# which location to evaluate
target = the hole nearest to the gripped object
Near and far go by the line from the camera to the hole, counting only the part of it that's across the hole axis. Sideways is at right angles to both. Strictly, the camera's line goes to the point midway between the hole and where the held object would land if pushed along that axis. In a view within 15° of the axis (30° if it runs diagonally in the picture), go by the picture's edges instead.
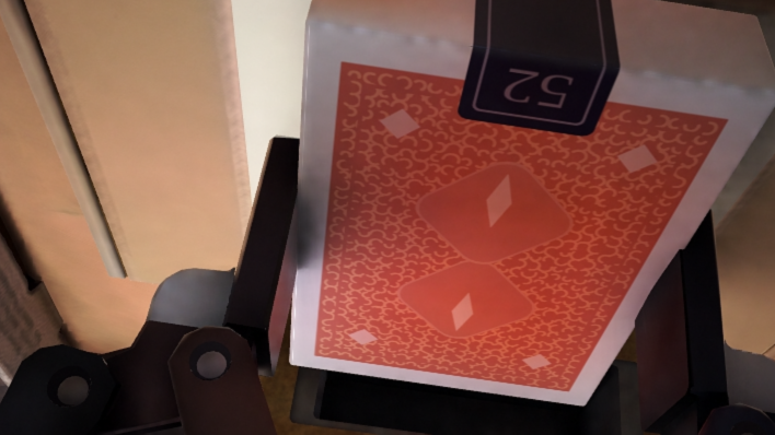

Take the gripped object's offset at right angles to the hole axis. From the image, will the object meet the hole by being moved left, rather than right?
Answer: No
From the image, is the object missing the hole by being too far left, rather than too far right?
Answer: Yes
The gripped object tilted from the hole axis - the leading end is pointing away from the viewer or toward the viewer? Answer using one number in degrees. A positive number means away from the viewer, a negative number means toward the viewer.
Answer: -7.8
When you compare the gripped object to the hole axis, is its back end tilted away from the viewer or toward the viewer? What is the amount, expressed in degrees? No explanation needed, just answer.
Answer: 7.8° away
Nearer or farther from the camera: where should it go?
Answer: nearer
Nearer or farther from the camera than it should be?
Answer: farther
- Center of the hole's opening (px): [470, 391]
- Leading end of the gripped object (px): [440, 351]
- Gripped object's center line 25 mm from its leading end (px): [459, 287]
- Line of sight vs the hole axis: 22.9°
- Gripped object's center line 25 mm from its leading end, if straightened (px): [456, 301]
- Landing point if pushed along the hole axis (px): [434, 367]
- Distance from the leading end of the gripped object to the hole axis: 10.0 mm
